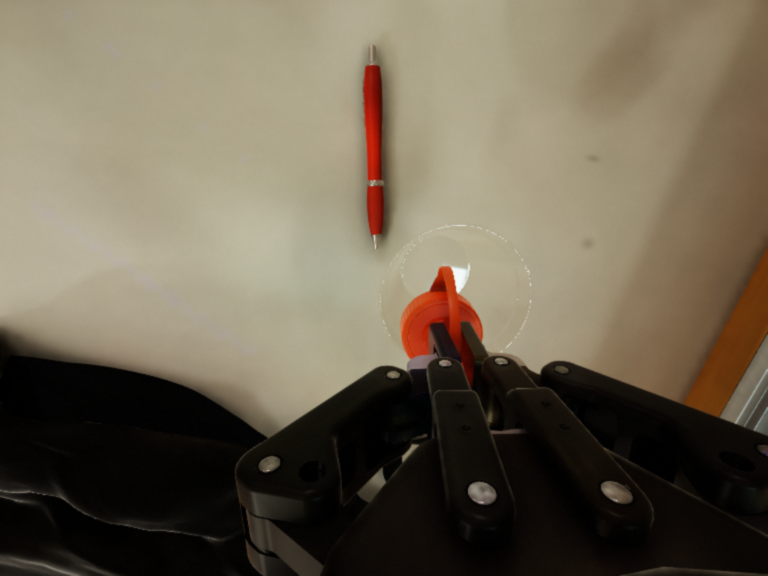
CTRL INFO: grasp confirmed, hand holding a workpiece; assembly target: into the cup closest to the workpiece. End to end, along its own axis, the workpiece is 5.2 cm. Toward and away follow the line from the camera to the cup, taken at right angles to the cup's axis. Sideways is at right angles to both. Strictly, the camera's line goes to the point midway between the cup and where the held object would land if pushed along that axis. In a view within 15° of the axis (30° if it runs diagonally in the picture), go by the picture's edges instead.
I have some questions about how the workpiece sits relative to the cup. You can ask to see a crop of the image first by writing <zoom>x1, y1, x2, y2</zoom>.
<zoom>300, 110, 680, 490</zoom>
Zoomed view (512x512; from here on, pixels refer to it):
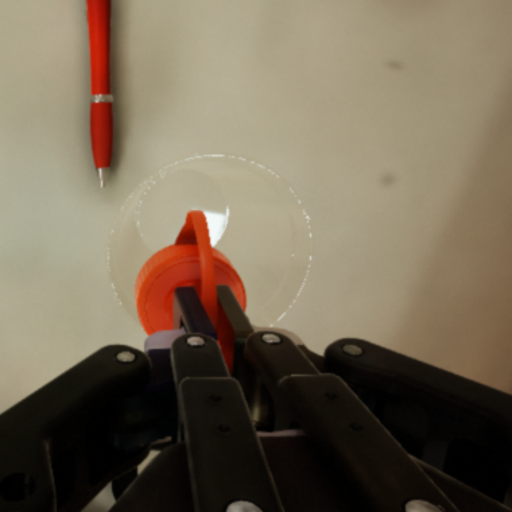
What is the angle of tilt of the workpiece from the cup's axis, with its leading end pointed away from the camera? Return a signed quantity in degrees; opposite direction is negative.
0
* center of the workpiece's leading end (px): x=186, y=289
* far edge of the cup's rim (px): x=251, y=337
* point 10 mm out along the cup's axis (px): x=214, y=265
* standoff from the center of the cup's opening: 25 mm
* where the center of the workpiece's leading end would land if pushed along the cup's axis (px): x=177, y=268
